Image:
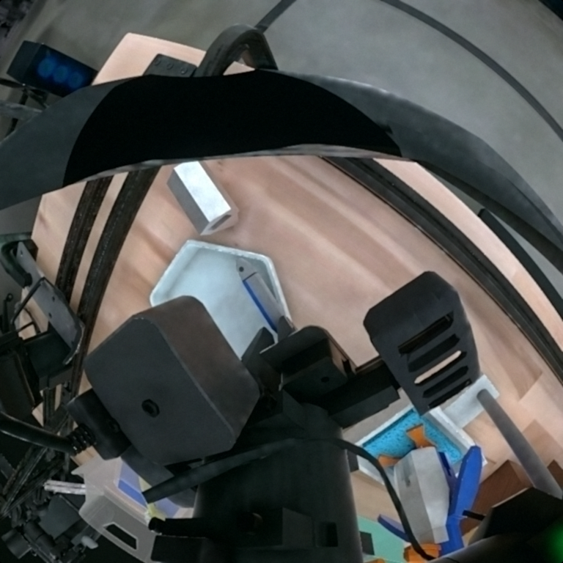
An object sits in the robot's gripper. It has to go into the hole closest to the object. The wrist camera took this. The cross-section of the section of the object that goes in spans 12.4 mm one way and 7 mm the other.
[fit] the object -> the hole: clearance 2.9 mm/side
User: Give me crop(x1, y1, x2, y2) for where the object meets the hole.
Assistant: crop(180, 210, 320, 350)
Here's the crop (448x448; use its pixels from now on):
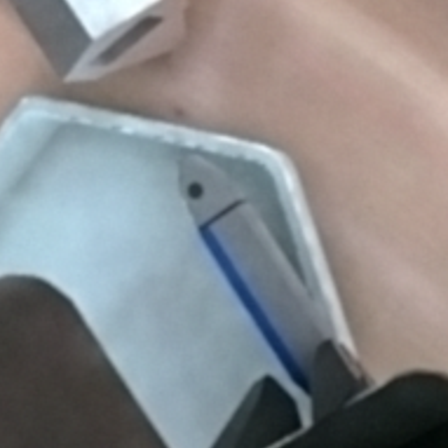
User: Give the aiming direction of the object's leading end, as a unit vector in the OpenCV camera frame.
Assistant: [-0.54, -0.84, 0.04]
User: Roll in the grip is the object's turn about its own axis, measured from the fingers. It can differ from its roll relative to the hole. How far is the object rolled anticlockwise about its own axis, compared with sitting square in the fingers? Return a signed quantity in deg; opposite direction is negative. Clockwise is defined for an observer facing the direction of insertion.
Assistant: -1
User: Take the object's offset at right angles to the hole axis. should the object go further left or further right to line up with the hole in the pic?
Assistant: further right
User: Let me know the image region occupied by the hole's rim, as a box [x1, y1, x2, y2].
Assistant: [84, 14, 167, 66]
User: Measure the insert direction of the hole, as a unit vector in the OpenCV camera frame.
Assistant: [-0.57, -0.82, -0.04]
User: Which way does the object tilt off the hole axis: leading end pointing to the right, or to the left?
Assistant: Right
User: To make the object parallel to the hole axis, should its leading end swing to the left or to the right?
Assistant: Left
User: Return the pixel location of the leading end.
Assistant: x=185, y=157
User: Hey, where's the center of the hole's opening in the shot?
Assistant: x=126, y=41
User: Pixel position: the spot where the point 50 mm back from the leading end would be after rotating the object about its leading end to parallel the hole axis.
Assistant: x=315, y=342
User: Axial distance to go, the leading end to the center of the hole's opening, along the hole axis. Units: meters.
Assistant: 0.028 m
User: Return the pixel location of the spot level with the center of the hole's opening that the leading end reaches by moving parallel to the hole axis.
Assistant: x=115, y=55
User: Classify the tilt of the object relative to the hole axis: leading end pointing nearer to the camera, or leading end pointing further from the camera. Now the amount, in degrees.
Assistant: Further, 5 deg
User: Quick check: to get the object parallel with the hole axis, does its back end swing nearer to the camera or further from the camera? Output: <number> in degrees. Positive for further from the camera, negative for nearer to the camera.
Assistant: 5
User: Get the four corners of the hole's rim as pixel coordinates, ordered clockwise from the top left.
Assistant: x=84, y=66, x=146, y=14, x=167, y=17, x=108, y=66
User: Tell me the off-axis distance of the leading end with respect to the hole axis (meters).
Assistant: 0.006 m
